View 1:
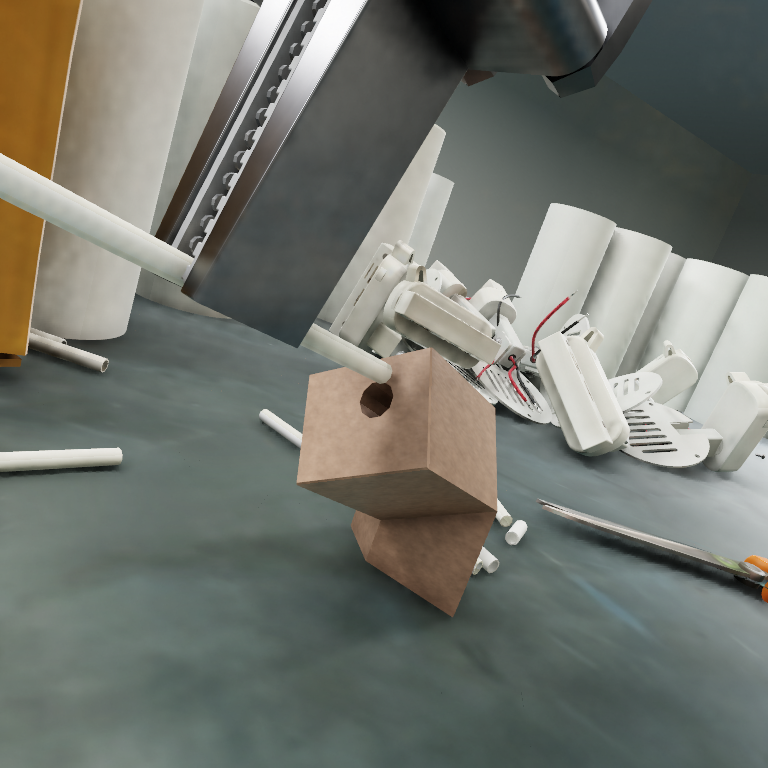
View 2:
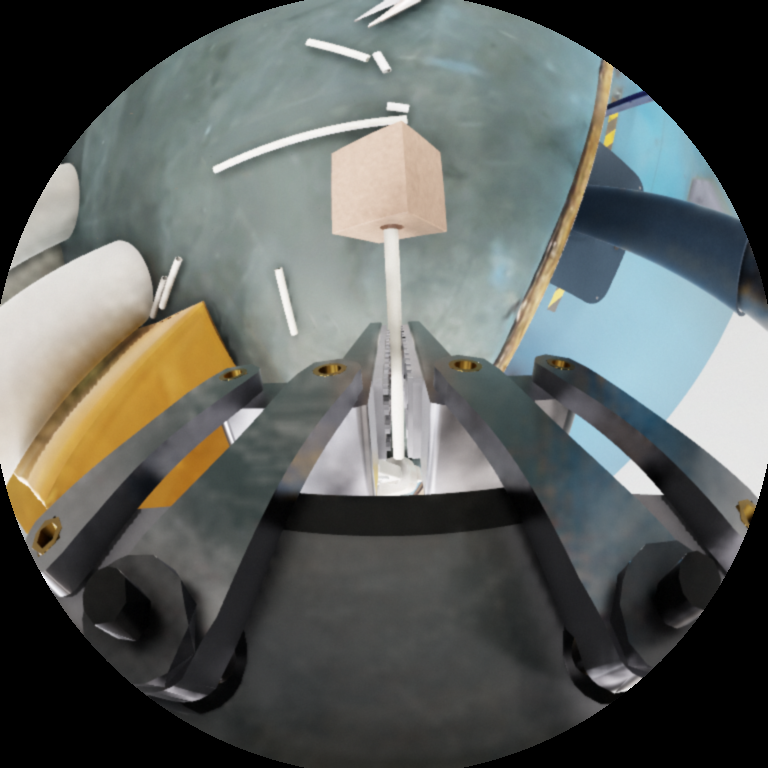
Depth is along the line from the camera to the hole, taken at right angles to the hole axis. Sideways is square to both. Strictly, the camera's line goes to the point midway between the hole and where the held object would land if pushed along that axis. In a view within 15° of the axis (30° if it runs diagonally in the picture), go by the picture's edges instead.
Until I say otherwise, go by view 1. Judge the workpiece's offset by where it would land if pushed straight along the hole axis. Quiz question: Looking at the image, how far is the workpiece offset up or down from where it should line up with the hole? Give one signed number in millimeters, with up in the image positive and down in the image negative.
+6.0 mm
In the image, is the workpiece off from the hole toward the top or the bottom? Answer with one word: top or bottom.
top
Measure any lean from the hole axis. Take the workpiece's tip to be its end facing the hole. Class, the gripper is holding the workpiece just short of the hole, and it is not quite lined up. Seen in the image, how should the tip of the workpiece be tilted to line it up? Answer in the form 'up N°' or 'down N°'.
down 7°
